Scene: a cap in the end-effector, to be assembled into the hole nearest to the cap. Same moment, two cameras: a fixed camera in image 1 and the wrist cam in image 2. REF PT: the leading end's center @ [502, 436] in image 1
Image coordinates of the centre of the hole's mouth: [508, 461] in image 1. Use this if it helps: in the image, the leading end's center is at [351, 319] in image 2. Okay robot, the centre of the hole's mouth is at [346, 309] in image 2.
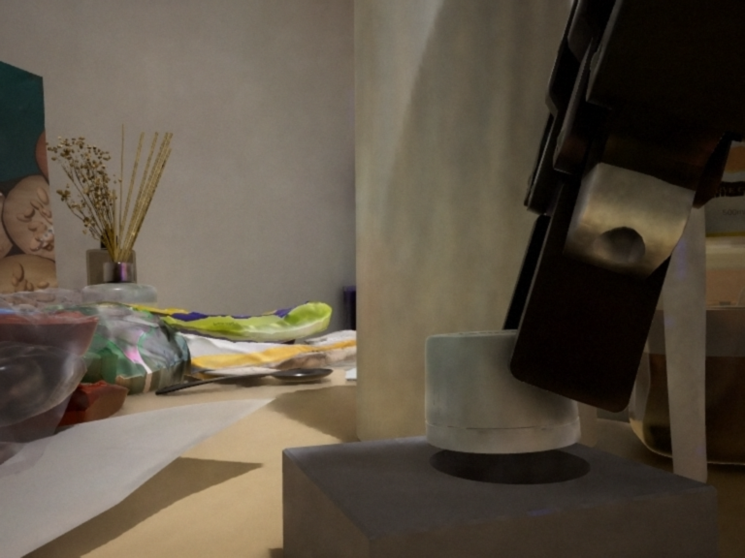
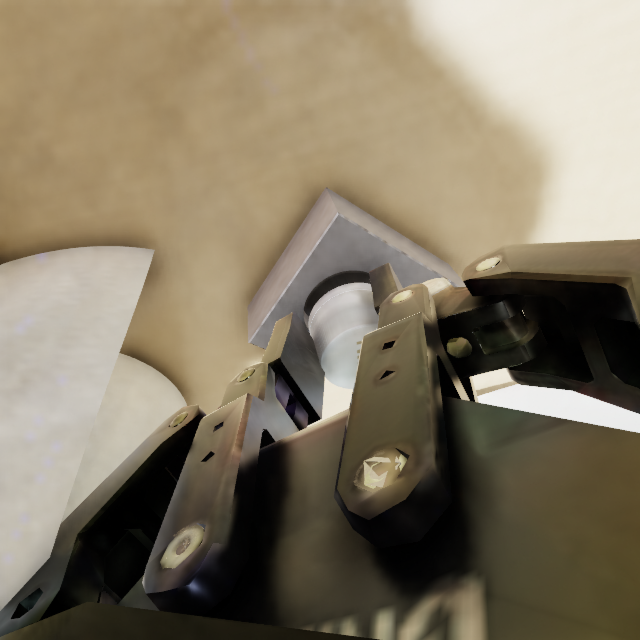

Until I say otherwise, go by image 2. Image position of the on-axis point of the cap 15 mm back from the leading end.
[360, 345]
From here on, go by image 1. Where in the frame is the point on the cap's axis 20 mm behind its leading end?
[495, 340]
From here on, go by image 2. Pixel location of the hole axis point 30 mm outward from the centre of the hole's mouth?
[365, 360]
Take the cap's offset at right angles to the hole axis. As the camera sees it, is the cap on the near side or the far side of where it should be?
the far side
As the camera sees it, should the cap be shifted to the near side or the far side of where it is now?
the near side
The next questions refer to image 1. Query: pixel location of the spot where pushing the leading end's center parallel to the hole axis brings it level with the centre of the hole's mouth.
[502, 461]
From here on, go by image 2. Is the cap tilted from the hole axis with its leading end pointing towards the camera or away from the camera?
Towards
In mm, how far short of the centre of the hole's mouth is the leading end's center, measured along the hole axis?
5.2 mm
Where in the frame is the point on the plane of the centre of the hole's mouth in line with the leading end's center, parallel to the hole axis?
[348, 311]
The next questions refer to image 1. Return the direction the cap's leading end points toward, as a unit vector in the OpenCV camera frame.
[0.06, 1.00, -0.05]
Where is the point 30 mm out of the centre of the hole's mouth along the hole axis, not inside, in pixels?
[505, 317]
